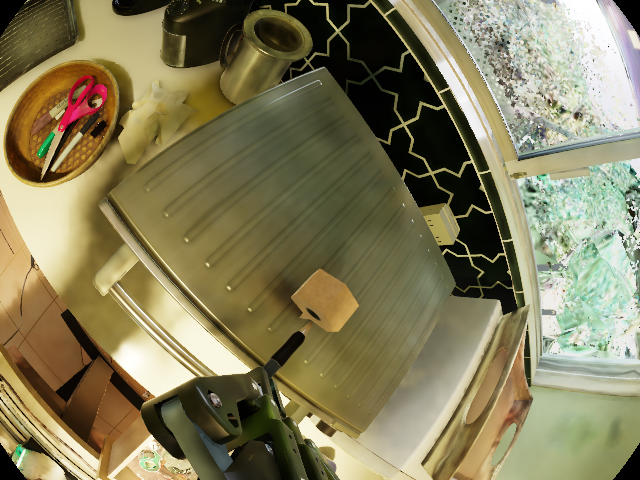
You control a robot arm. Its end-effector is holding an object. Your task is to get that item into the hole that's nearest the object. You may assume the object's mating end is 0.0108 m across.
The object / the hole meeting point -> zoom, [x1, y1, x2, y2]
[260, 280, 360, 380]
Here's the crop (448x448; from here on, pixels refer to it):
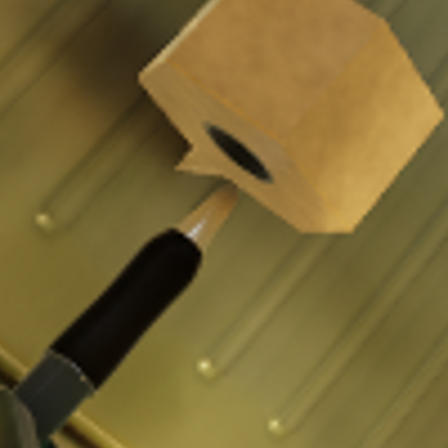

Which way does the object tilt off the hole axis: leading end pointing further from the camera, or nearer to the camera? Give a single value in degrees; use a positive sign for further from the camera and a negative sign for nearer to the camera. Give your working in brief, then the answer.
If it were straight, the object would be seen about 78° from end-on
It's seen about 59° from end-on
Its back end leans 78 - 59 = 19° nearer to the camera, so its leading end points further from the camera
Answer: +19

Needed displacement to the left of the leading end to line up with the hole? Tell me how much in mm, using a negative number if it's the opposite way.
+3.7

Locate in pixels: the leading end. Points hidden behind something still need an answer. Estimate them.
x=234, y=188

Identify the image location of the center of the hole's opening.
x=238, y=153

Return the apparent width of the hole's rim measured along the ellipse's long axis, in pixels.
78 px

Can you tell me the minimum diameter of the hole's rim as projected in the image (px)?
18 px

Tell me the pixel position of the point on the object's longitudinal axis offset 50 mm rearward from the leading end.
x=60, y=381

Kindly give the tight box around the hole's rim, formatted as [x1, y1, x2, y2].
[208, 126, 268, 179]

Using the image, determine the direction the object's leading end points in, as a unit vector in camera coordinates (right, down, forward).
[0.54, -0.45, 0.71]

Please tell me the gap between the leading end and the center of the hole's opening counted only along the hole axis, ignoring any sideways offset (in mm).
4.9 mm

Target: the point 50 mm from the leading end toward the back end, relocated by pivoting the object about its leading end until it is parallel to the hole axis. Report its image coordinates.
x=49, y=391

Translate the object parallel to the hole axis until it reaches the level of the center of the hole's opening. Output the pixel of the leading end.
x=251, y=168
